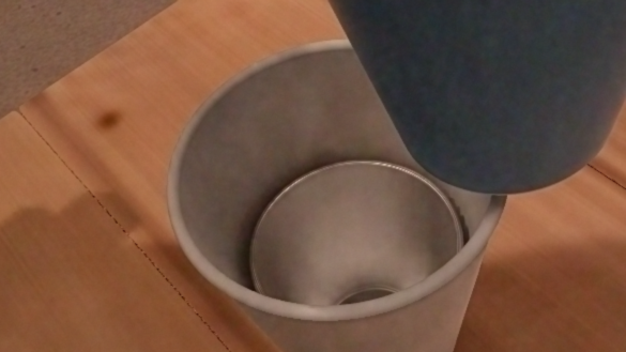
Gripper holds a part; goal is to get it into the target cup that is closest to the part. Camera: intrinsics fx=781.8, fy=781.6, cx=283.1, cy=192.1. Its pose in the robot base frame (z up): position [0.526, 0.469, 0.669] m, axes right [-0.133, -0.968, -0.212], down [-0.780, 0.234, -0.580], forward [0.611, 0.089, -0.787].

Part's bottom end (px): [503, 119]
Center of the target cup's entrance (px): [330, 160]
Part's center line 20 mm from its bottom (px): [500, 60]
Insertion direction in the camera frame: [0.21, 0.58, 0.79]
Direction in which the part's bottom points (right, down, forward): [0.25, 0.61, 0.75]
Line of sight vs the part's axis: 43 degrees
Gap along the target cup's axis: 4.8 mm
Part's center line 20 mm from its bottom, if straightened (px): [504, 63]
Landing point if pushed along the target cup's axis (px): [503, 131]
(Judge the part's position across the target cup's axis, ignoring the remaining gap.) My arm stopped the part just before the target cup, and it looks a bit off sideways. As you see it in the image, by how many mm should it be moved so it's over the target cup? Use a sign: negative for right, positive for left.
+45.3 mm
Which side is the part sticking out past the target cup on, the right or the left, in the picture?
right
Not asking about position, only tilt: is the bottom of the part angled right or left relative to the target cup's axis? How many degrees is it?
2 degrees right
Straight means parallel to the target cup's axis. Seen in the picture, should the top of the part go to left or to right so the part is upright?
right
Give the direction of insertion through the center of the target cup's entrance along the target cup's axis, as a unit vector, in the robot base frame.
[0.00, 0.00, -1.00]
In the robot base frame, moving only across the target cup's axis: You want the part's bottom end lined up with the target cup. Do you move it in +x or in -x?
+x
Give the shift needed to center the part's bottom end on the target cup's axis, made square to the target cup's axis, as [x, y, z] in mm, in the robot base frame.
[4.3, 45.2, 0.0]
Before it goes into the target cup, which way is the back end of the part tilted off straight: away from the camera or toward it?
The back end is tilted 3° away from the camera.
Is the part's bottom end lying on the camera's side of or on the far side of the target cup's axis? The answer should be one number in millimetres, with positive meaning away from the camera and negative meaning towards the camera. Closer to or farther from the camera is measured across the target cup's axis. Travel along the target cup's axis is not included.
2.0
